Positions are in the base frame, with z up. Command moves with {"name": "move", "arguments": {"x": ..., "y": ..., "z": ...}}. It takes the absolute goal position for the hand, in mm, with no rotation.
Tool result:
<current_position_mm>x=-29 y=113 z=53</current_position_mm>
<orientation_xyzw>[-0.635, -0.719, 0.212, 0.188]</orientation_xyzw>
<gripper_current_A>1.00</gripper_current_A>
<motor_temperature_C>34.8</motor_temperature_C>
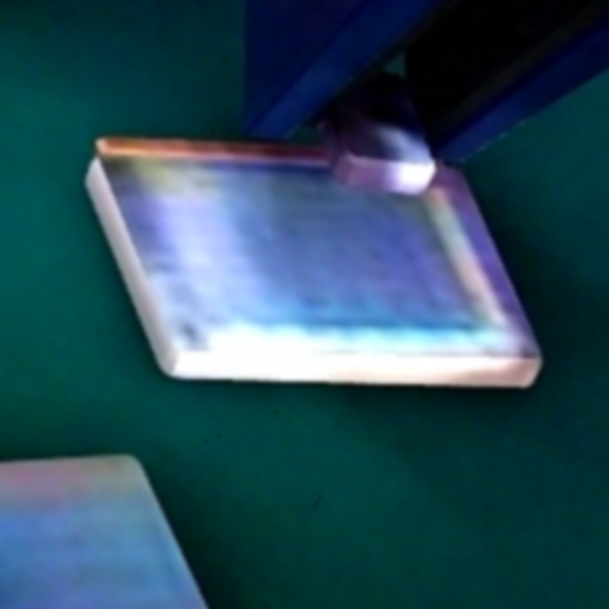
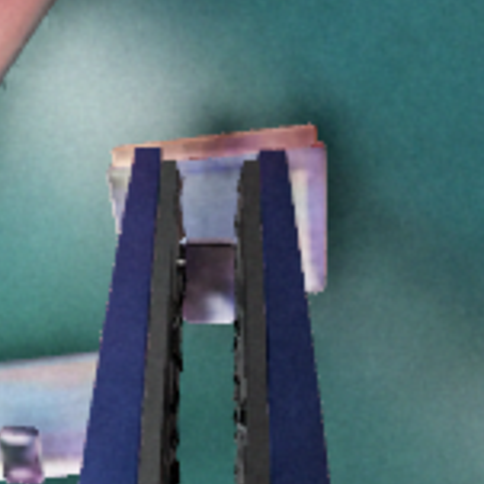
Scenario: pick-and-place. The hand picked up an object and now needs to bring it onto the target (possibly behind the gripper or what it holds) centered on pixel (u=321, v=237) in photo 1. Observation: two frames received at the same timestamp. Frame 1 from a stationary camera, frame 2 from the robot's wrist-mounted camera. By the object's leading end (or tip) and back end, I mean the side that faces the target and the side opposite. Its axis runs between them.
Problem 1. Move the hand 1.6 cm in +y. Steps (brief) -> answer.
Now at x=-29 y=113 z=53
Move by x=0 y=16 z=0
x: -29 + 0 = -29
y: 113 + 16 = 129
z: 53 + 0 = 53
So: {"name": "move", "arguments": {"x": -29, "y": 129, "z": 53}}
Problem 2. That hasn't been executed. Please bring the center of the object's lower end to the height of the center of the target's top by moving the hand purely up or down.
{"name": "move", "arguments": {"x": -29, "y": 113, "z": 38}}
